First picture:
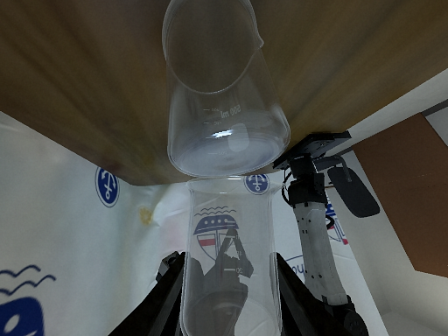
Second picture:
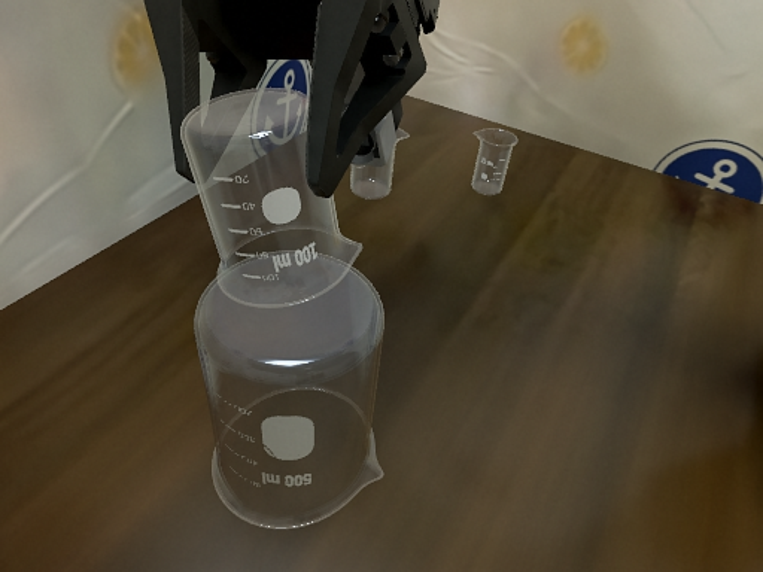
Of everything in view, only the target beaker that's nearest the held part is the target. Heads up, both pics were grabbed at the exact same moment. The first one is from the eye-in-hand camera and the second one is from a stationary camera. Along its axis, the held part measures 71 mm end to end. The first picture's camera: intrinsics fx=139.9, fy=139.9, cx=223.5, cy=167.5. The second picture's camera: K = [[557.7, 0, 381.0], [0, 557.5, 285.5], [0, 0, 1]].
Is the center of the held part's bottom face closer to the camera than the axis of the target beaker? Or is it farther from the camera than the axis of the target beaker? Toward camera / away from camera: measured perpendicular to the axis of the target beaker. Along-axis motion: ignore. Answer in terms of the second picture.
Farther
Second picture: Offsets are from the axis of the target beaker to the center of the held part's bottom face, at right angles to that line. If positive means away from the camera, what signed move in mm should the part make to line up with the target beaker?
-4.5 mm
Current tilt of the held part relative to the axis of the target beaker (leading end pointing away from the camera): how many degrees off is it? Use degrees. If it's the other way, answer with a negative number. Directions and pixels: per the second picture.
-3.6
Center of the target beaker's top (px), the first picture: (231, 163)
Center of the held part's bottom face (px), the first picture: (233, 186)
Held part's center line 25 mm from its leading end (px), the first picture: (233, 226)
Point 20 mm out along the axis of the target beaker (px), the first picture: (236, 190)
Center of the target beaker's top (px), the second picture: (291, 300)
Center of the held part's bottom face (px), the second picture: (290, 263)
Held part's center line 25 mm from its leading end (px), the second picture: (279, 215)
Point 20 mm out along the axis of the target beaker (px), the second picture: (290, 266)
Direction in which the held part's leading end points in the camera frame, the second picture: [0.09, 0.78, 0.62]
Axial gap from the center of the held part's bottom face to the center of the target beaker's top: 17.9 mm
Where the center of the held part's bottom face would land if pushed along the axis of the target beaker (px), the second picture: (291, 293)
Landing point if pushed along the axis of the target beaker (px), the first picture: (229, 161)
